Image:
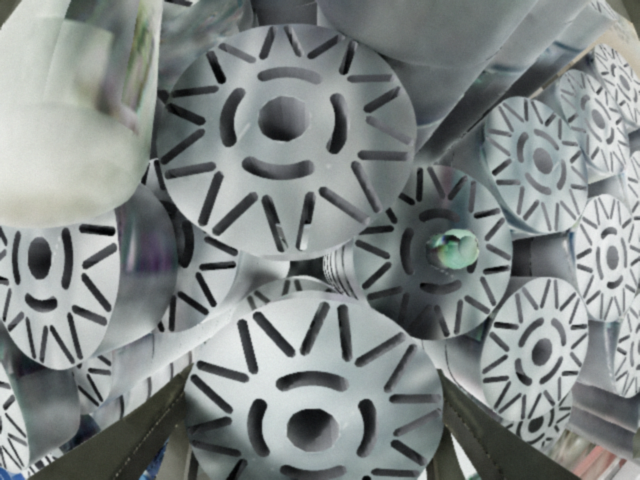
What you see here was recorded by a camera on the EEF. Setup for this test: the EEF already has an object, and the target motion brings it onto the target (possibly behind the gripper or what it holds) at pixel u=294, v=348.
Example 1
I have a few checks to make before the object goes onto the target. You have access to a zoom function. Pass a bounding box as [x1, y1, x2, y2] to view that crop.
[180, 190, 470, 480]
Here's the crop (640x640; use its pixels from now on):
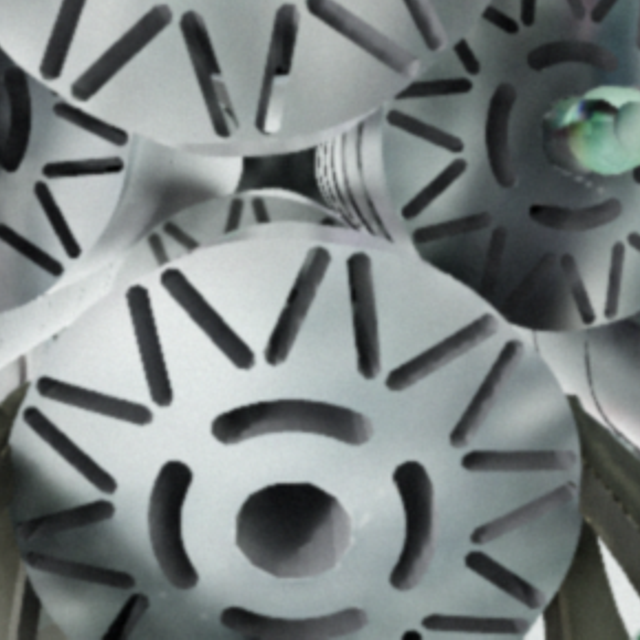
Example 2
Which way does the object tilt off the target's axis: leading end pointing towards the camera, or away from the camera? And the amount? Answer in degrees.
Away, 1°
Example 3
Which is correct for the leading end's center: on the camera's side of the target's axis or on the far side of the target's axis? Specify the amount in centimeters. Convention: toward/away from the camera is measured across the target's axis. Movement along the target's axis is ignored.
Far side, 0.23 cm
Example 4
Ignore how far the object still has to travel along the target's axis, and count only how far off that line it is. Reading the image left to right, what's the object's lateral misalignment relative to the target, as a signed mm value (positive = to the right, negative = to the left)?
+10.8 mm
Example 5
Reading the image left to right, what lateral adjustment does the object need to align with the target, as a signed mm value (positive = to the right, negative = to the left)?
-10.8 mm
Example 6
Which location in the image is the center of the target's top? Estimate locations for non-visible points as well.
(253, 349)
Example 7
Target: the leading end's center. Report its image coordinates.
(297, 426)
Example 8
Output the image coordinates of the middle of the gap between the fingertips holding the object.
(296, 427)
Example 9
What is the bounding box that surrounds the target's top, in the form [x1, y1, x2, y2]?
[101, 193, 409, 490]
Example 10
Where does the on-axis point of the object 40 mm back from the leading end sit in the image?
(293, 530)
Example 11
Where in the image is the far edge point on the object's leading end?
(273, 595)
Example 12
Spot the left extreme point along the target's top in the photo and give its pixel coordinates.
(100, 325)
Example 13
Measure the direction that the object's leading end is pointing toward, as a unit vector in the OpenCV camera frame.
[0.00, 0.11, 0.99]
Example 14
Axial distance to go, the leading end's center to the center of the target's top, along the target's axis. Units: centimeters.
4.19 cm
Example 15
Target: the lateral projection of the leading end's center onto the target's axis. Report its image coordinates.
(238, 407)
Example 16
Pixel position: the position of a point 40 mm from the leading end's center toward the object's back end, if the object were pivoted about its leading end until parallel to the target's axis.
(297, 535)
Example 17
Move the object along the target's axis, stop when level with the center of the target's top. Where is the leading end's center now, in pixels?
(297, 364)
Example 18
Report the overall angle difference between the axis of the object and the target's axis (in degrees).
1°
